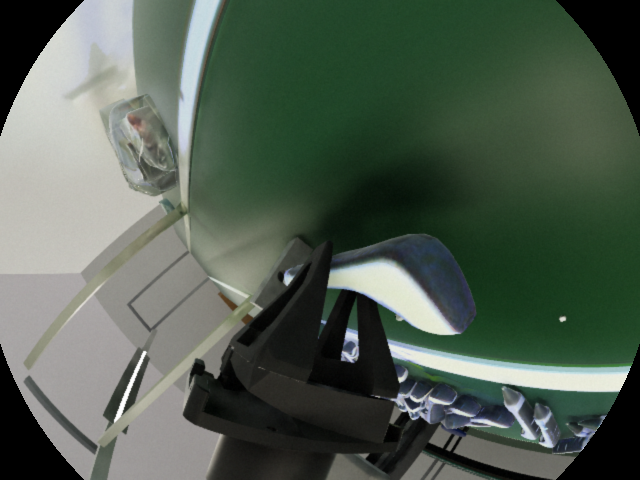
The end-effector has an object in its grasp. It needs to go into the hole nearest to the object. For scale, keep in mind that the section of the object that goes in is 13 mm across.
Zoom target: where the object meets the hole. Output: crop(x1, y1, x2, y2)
crop(240, 230, 340, 330)
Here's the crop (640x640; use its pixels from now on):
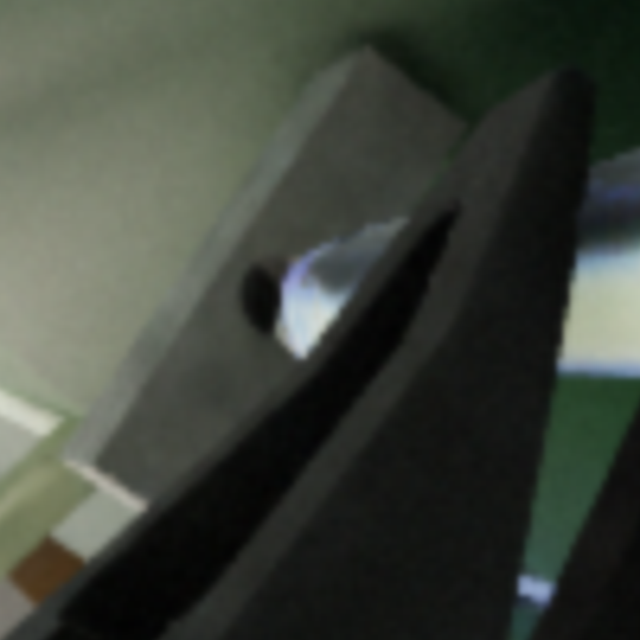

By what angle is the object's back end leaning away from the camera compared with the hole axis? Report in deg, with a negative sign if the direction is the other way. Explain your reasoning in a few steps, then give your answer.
Leading end at [285, 326]
50 mm back along its center line: [401, 310]
If it were straight, that would be at [415, 313]
The difference has a component of 12.8 px towards the camera
At about 7.26 px/mm, that's 12.8 / 7.26 = 1.8 mm
Its back end leans asin(1.8 / 50) = 2° that way, so its leading end points away from the camera
Answer: -2

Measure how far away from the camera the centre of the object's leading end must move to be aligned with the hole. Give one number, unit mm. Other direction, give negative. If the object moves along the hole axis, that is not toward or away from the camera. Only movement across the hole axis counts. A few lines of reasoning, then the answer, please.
Leading end at [285, 326], hole at [280, 295]
Gap along the axis ≈ 20.3 mm
Pushed straight in, it lands at [246, 330]
Its miss has a component of 38.4 px towards the camera
Scale that way ≈ 5.55 px/mm
Offset = 38.4 / 5.55 = 6.9 mm
Answer: 6.9

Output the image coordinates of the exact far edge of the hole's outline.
[319, 290]

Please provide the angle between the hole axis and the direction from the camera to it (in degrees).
19

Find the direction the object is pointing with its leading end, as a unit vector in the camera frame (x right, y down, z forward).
[-0.43, 0.20, 0.88]

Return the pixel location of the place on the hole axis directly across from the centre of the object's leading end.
[321, 288]
